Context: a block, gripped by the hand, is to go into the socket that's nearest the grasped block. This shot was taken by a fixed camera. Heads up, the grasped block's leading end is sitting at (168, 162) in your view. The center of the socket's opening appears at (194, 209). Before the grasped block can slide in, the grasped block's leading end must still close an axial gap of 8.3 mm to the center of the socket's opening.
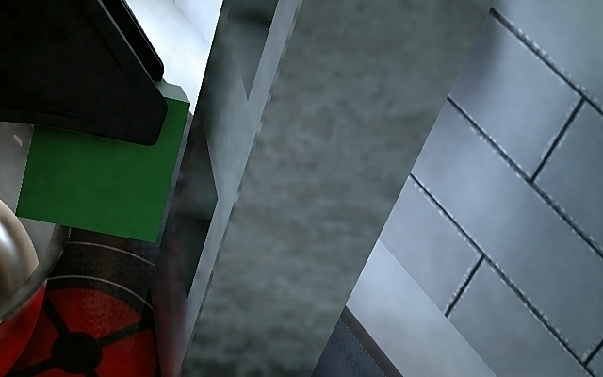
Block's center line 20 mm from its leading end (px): (96, 146)
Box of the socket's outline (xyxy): [174, 114, 218, 301]
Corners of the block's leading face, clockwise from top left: (180, 86), (190, 103), (155, 243), (148, 214)
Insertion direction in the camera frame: [0.94, 0.03, 0.33]
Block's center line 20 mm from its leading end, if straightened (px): (94, 159)
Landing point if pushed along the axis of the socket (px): (198, 163)

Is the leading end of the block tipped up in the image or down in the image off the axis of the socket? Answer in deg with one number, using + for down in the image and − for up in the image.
10

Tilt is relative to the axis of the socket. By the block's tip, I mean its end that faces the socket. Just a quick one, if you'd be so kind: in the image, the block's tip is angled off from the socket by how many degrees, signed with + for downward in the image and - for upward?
+10°

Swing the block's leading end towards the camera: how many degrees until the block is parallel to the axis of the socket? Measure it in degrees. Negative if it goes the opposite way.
-3

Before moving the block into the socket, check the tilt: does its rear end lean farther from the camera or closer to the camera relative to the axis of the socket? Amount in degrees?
3° farther

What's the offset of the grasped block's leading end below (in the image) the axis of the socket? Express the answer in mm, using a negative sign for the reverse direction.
-12.9

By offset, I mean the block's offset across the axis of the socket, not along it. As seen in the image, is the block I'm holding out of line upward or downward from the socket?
upward

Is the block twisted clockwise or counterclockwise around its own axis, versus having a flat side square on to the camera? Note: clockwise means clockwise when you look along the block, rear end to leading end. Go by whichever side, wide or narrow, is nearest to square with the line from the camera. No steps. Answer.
Clockwise

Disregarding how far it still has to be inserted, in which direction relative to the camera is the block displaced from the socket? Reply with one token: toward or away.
toward

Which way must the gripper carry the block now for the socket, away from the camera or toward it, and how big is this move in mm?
Away from the camera, 3.0 mm.

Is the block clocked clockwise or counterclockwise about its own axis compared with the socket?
Counterclockwise

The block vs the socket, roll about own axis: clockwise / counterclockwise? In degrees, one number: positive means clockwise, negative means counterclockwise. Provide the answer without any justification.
-31
